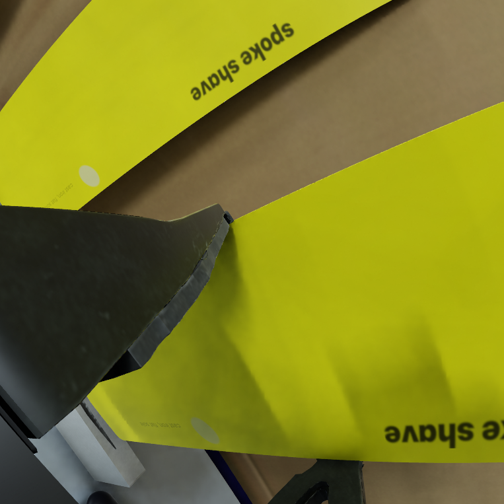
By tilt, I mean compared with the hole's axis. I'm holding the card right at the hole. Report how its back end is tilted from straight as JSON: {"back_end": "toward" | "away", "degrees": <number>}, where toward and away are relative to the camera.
{"back_end": "toward", "degrees": 3.8}
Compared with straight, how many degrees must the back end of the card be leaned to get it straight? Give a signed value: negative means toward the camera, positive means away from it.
+3.8°
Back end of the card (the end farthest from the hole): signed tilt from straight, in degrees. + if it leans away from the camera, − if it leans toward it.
-3.8°
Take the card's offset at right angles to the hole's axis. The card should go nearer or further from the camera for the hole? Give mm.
Further, 4 mm.
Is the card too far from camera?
No
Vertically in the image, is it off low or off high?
High
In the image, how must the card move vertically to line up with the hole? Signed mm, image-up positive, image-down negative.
-7 mm
